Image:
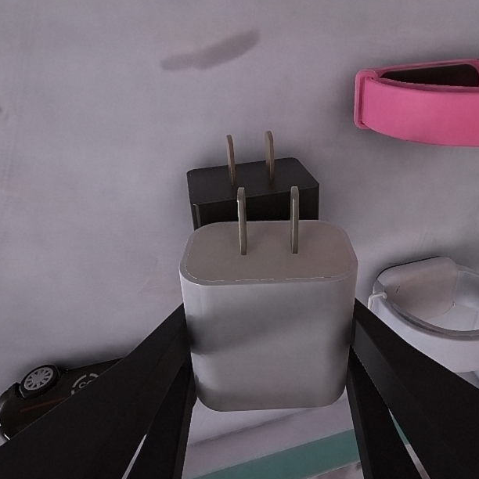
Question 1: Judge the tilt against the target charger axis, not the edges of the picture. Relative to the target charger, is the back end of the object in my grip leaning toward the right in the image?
No
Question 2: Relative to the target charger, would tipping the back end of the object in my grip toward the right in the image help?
Yes
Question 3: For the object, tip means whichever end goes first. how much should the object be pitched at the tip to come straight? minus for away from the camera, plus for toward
+4°
